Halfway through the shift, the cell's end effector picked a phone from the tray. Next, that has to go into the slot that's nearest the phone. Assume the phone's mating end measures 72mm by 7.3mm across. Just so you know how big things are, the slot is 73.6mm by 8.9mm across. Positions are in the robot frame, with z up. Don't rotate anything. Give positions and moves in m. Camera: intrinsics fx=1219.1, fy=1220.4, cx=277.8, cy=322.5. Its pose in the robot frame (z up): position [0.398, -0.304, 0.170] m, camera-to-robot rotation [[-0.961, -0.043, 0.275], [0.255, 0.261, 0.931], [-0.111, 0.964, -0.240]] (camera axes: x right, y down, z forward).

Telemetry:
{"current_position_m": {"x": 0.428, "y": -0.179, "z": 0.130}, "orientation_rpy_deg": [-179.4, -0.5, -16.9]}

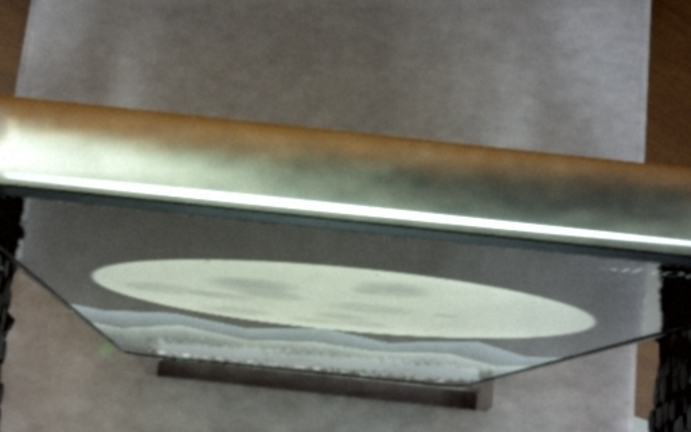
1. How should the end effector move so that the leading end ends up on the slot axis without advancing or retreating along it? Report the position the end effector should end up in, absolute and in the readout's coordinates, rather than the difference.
{"x": 0.423, "y": -0.178, "z": 0.132}
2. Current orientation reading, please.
[-179.4, -0.5, -16.9]
